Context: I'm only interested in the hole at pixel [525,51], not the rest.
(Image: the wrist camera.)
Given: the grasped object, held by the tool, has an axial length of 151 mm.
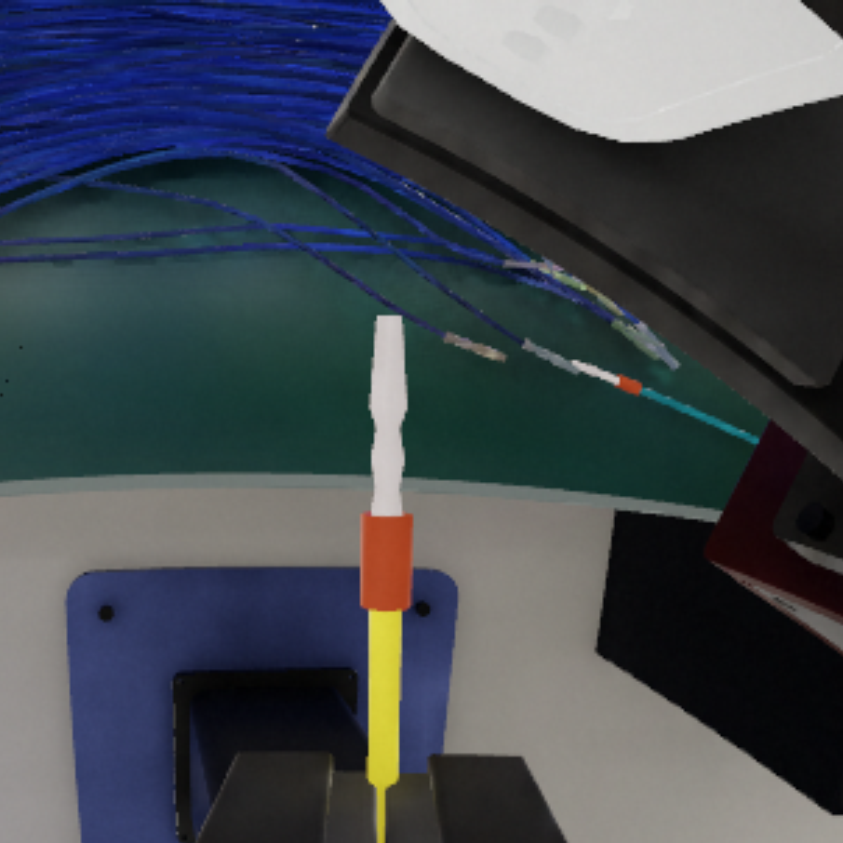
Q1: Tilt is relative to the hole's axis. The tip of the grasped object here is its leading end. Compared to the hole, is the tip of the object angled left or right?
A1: Left.
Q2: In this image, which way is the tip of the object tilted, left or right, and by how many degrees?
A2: Left, 25 degrees
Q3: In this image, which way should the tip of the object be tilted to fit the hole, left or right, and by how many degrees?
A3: Right, 25 degrees
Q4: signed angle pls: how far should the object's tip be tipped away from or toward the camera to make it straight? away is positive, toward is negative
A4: +5°
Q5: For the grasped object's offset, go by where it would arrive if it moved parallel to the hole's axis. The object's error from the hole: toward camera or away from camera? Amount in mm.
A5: Away from camera, 6.9 mm.
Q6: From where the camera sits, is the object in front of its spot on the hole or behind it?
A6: behind
